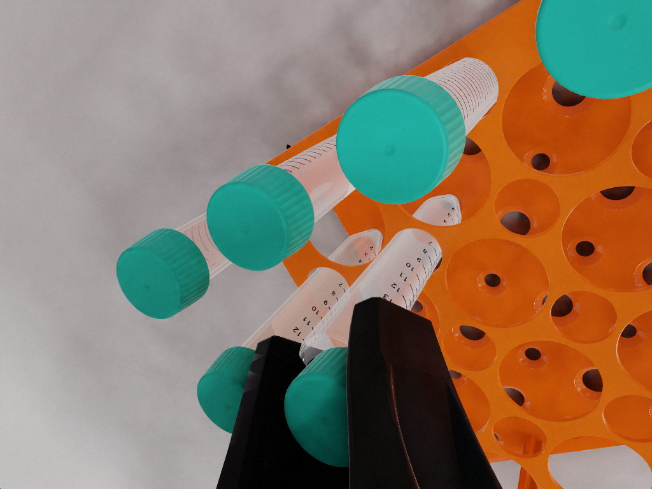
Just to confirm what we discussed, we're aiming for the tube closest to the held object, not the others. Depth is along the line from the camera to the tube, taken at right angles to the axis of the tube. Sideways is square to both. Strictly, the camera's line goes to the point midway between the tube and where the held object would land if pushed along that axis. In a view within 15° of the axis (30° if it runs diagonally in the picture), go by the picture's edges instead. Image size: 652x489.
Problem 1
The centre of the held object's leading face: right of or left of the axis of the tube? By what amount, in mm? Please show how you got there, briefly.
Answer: Leading end at (352, 393), tube at (332, 365)
Gap along the axis ≈ 3.9 mm
Pushed straight on, it lands at (358, 382)
Its miss has a component of 31.3 px right
Scale that way ≈ 4.69 px/mm
Offset = 31.3 / 4.69 = 6.7 mm
Answer: Right, 6.7 mm
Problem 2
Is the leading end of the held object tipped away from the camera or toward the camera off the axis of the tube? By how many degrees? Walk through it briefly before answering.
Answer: If it were straight, the held object would be seen about 45° from end-on
It's seen about 41° from end-on
Its back end leans 45 - 41 = 4° toward the camera, so its leading end points away from the camera
Answer: Away, 4°
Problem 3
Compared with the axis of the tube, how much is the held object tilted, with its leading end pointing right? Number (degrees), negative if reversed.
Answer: 8
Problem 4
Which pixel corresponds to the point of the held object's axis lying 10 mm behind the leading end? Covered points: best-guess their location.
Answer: (328, 418)
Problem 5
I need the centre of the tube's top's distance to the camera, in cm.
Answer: 11.7 cm
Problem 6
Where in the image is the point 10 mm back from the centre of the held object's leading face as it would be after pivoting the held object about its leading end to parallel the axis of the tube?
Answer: (332, 425)
